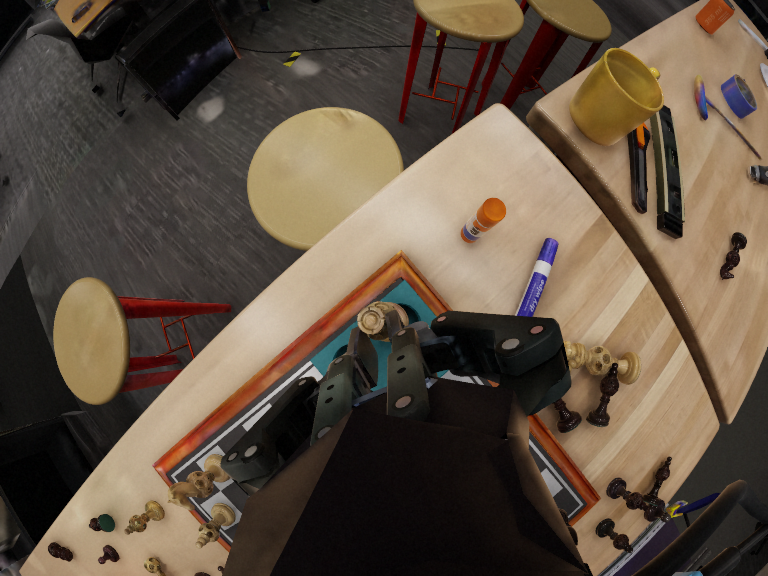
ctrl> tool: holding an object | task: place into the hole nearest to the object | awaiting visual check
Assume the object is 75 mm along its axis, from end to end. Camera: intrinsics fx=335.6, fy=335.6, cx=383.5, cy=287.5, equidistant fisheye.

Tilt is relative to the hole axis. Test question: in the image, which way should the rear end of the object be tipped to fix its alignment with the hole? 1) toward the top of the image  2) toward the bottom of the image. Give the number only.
2

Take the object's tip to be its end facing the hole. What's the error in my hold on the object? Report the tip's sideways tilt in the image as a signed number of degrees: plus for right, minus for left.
9°

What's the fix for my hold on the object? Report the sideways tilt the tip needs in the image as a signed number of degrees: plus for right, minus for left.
-9°

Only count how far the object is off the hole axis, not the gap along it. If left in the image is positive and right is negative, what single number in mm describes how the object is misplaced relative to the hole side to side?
+9.3 mm

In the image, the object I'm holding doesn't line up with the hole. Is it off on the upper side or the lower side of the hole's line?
upper
